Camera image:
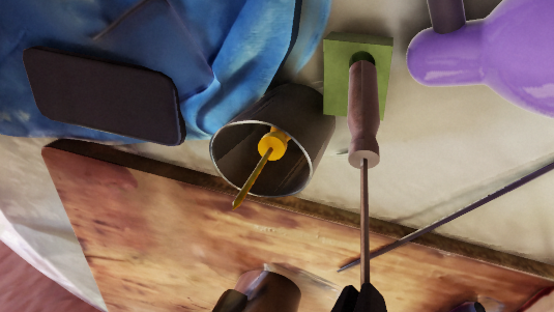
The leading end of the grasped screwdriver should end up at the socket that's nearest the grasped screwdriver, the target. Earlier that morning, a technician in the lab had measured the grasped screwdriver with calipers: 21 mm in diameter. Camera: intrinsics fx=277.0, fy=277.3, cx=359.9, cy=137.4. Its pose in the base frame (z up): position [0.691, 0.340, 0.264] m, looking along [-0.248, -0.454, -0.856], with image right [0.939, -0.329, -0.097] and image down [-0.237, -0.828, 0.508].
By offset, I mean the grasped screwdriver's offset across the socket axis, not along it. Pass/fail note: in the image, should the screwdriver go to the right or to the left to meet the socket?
To the left
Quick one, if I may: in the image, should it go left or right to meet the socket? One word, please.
left
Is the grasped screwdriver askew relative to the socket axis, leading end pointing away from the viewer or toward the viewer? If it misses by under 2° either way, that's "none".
Toward
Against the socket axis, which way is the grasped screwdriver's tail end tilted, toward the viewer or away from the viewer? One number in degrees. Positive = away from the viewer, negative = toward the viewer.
16
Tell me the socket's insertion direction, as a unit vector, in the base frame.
[0.00, 0.00, -1.00]
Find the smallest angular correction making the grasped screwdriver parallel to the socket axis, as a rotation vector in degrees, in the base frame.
[-19, 1, 0]
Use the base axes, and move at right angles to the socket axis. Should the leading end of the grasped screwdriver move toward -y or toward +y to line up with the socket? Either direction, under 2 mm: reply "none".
none
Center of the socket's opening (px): (362, 64)
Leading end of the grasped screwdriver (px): (362, 69)
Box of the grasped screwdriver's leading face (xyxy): [351, 59, 374, 78]
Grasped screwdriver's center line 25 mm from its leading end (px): (363, 89)
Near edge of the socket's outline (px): (366, 51)
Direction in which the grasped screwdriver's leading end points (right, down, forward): [0.00, -0.75, 0.66]
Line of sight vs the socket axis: 17°
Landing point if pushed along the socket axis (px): (364, 64)
